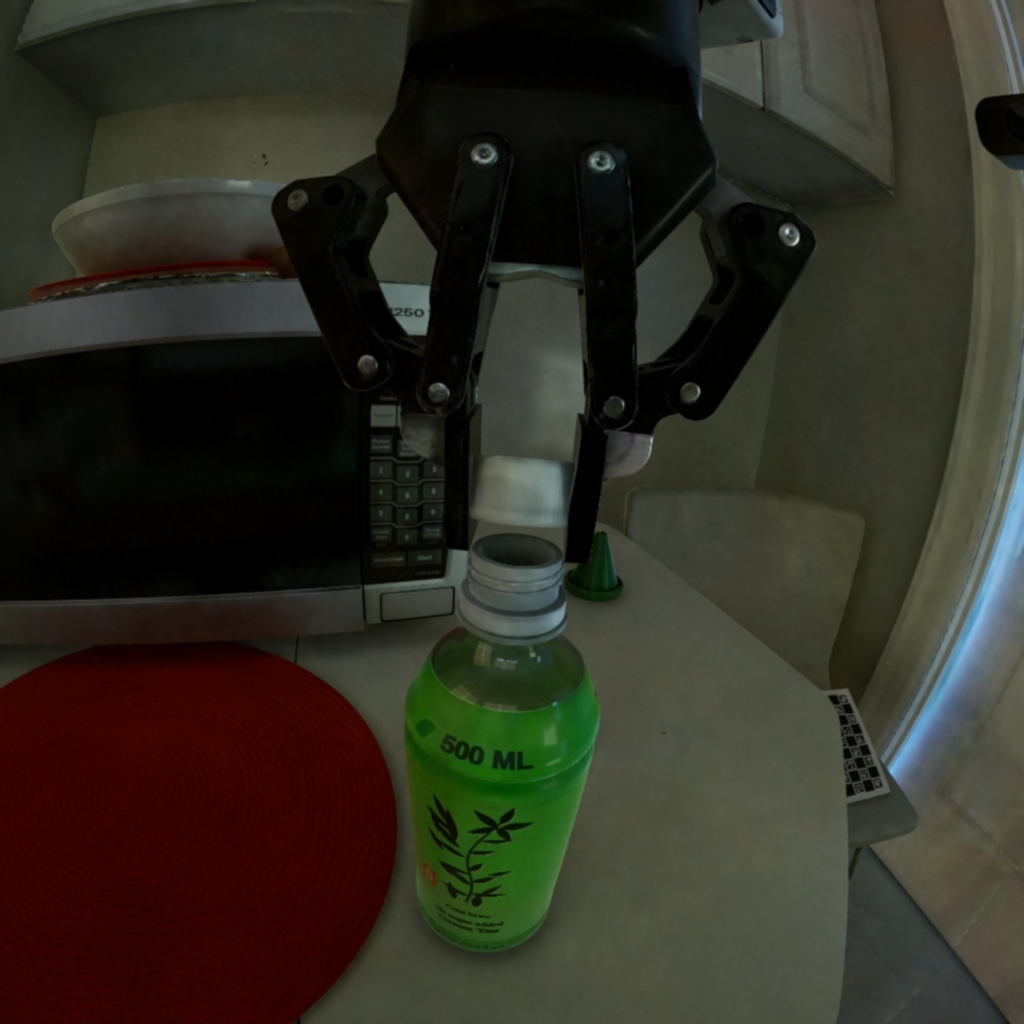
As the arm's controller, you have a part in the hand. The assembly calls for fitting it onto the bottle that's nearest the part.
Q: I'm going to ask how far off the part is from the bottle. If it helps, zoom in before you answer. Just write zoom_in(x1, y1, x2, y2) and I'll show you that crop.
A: zoom_in(410, 410, 610, 610)
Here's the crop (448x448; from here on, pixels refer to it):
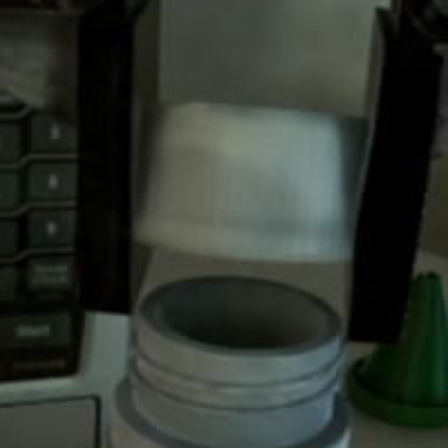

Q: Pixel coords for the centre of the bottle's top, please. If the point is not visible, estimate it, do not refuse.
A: (241, 312)

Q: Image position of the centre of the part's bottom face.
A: (245, 247)

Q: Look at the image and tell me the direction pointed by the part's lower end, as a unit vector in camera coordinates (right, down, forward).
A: [-0.08, 0.99, 0.09]

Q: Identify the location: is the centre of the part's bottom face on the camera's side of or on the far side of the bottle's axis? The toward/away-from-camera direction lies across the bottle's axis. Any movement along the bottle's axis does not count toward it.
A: Far side

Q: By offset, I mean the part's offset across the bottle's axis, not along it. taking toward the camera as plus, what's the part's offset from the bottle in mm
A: -3.7 mm

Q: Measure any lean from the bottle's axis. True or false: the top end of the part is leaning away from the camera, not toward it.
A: True

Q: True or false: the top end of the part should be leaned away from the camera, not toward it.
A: False

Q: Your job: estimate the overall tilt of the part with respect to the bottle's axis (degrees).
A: 14°
